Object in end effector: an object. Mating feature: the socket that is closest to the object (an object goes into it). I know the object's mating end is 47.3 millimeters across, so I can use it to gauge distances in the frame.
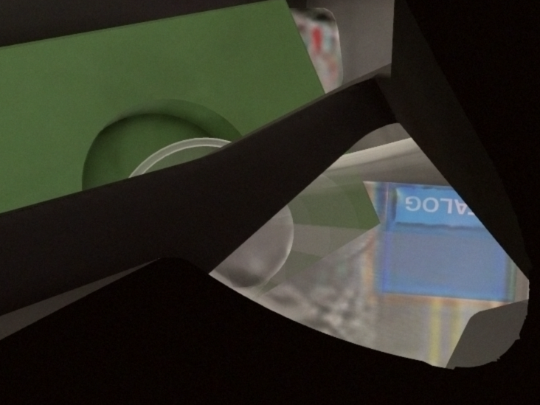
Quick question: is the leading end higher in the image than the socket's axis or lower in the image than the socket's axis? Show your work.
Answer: Leading end at (206, 226), socket at (180, 183)
Gap along the axis ≈ 9.8 mm
Pushed straight in, it lands at (192, 231)
Its miss has a component of 48.4 px toward the bottom of the picture
Scale that way ≈ 3.57 px/mm
Offset = 48.4 / 3.57 = 13.6 mm
Answer: lower

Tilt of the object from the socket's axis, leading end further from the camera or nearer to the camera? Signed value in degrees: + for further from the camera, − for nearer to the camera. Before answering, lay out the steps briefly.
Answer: Leading end at (206, 226)
50 mm back along its center line: (291, 242)
If it were straight, that would be at (304, 196)
The difference has a component of 27.2 px nearer to the camera
At about 4.46 px/mm, that's 27.2 / 4.46 = 6.1 mm
Its rear end leans asin(6.1 / 50) = 7° that way, so its leading end points further from the camera
Answer: 7

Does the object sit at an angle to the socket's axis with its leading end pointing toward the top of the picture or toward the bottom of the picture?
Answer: up

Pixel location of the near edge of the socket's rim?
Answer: (88, 217)

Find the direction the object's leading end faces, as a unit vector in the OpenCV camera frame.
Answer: [-0.58, 0.06, 0.81]
